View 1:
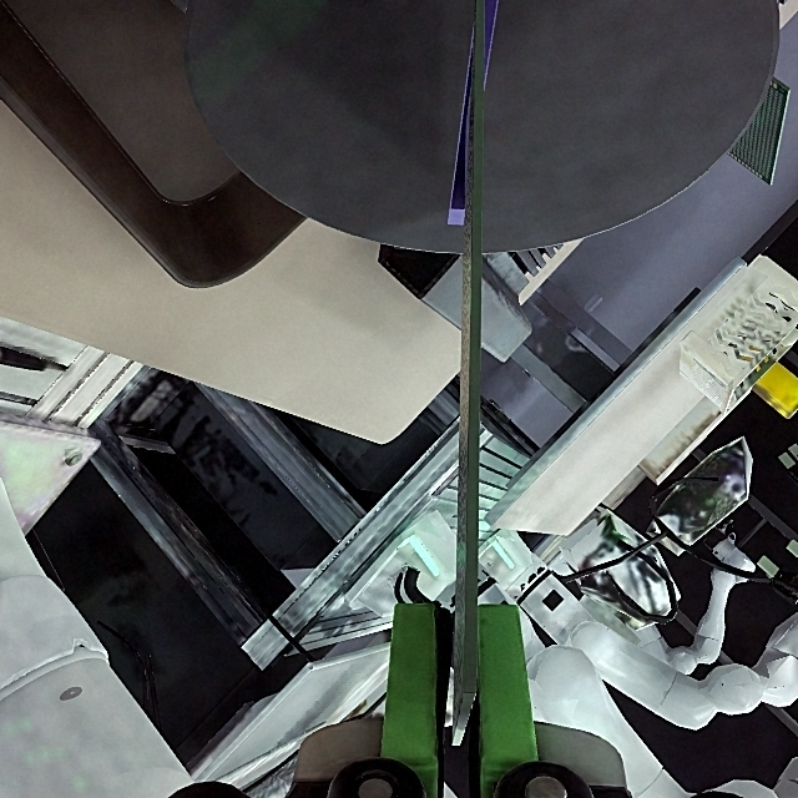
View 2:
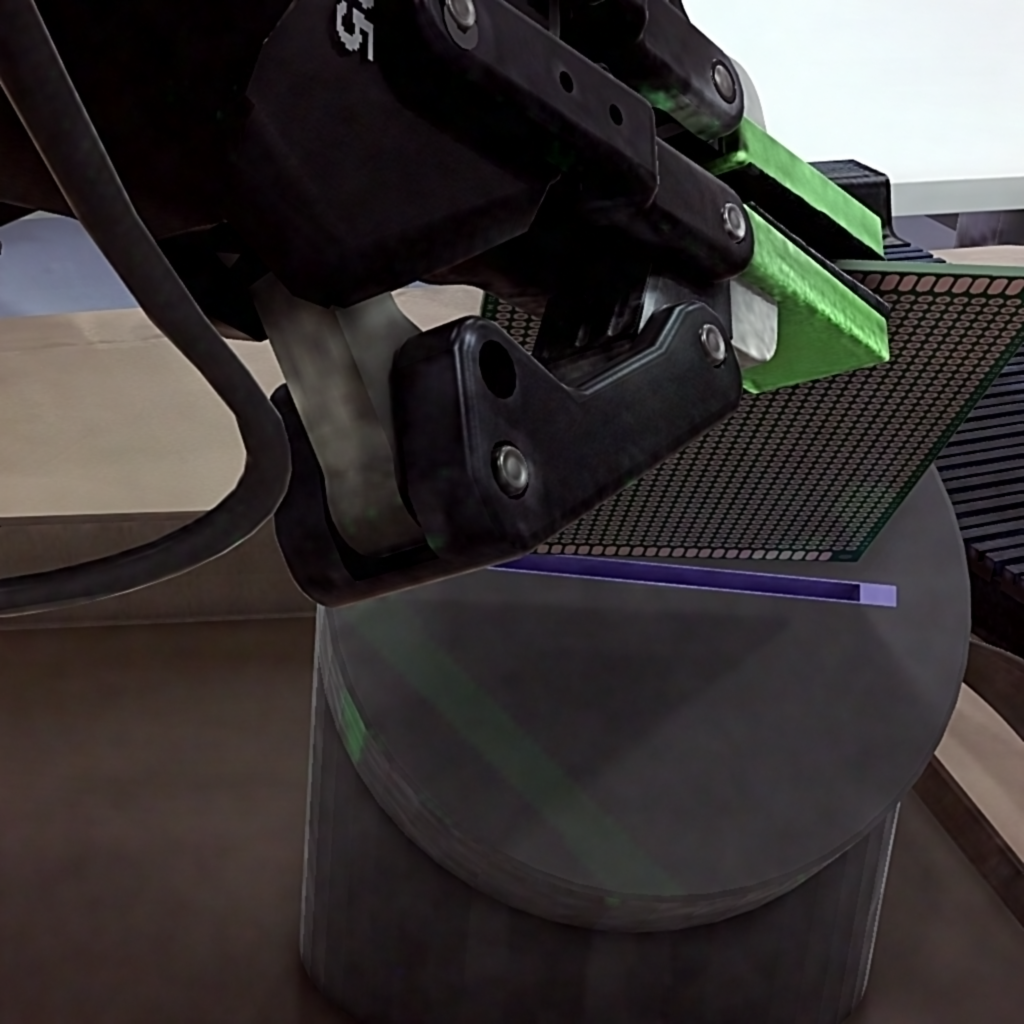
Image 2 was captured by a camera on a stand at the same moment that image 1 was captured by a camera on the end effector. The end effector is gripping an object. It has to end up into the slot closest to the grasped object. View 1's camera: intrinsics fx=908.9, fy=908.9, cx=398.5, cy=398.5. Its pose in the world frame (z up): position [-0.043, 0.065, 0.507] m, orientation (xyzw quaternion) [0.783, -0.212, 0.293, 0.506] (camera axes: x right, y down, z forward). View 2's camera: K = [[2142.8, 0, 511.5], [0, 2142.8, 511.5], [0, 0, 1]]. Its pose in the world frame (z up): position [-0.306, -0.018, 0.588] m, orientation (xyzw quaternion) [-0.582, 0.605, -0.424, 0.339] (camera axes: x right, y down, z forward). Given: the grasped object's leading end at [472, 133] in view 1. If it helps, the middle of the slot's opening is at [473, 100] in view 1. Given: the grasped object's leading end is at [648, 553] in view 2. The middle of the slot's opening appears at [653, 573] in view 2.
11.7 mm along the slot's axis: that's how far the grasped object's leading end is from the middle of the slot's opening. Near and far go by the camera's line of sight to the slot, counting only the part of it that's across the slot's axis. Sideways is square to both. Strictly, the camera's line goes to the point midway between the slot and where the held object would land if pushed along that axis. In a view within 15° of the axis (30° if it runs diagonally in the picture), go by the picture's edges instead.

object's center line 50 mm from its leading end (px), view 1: [468, 338]
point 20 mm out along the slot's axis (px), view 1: [472, 174]
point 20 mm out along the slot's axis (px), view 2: [673, 538]
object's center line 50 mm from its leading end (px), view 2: [694, 454]
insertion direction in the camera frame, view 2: [-0.12, 0.35, 0.93]
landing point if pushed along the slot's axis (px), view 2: [637, 573]
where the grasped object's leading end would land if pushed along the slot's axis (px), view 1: [472, 90]
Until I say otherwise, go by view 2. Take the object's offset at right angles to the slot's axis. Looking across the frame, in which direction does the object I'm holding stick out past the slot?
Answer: To the left.
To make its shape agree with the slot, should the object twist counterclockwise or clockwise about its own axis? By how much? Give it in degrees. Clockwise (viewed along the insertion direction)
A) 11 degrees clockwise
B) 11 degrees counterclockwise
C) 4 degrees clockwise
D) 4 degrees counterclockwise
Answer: C
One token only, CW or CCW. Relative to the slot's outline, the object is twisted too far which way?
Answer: CCW
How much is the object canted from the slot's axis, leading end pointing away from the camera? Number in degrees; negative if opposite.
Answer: +1
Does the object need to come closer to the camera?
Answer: No.
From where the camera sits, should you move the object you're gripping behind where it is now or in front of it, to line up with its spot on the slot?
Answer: Behind
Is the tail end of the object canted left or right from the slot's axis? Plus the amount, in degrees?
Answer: left, 1 degree
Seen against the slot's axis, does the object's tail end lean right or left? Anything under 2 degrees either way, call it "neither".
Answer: neither
